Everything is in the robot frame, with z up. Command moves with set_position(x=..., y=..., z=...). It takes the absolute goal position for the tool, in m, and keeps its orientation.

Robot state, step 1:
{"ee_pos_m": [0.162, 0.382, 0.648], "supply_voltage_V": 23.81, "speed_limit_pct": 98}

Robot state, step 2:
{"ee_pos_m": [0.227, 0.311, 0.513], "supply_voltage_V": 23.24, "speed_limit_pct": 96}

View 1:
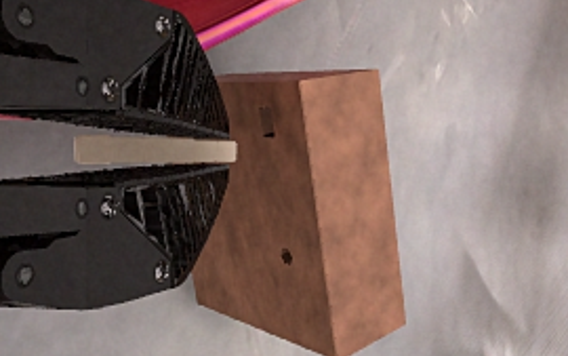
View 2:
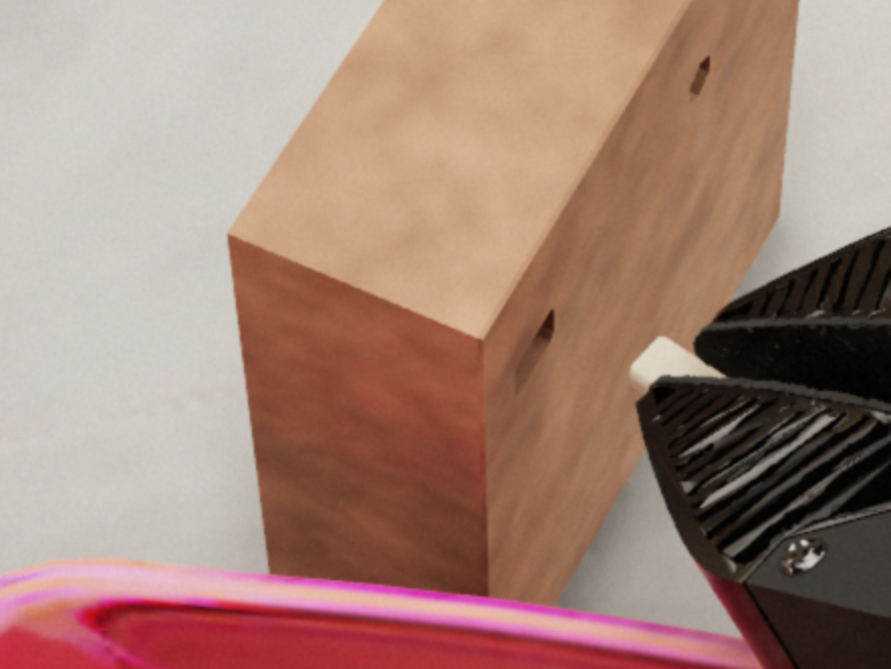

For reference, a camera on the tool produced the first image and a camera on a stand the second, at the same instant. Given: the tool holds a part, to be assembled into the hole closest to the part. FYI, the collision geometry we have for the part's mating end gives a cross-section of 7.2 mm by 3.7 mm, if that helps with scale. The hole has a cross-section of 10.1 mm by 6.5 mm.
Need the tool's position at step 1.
[0.162, 0.382, 0.648]
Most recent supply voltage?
23.24 V
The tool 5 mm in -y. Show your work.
Now at [0.227, 0.311, 0.513]
Move by [0.000, -0.005, 0.000]
x: 0.227 + 0.000 = 0.227
y: 0.311 - 0.005 = 0.306
z: 0.513 + 0.000 = 0.513
Answer: set_position(x=0.227, y=0.306, z=0.513)
